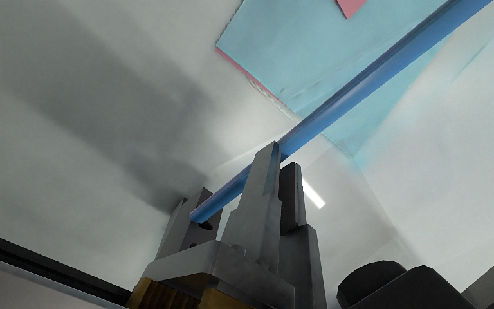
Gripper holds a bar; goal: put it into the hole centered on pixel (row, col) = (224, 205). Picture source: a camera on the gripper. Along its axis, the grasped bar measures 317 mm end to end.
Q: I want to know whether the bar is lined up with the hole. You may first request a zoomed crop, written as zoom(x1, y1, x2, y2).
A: zoom(150, 160, 250, 260)
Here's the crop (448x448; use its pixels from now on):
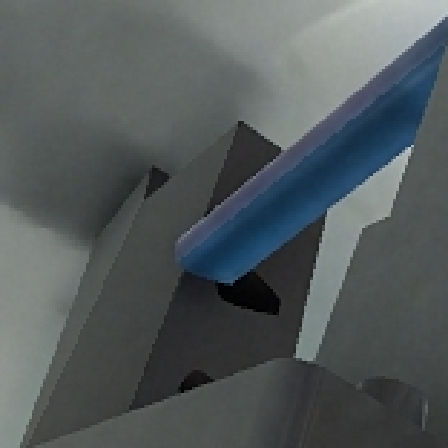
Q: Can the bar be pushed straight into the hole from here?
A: Not yet. Swing the bar's rear end 2° down in the image and 5° towards the camera, pivoting on its leading end. Shift the bar 9 mm down in the image and 8 mm away from the camera. Then guide it straight in.
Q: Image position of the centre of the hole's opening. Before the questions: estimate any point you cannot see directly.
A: (249, 289)
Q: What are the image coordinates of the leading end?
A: (204, 262)
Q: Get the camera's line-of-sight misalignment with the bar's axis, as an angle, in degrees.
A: 46°
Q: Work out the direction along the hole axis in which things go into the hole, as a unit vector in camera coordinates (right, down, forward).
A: [-0.70, 0.57, 0.44]
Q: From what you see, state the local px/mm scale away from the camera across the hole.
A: 4.1
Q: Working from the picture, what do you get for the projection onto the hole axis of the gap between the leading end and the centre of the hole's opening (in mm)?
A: 2 mm
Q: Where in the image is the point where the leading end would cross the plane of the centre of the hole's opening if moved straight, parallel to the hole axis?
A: (197, 267)
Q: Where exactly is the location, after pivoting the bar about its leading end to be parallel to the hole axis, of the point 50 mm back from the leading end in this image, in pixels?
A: (383, 132)
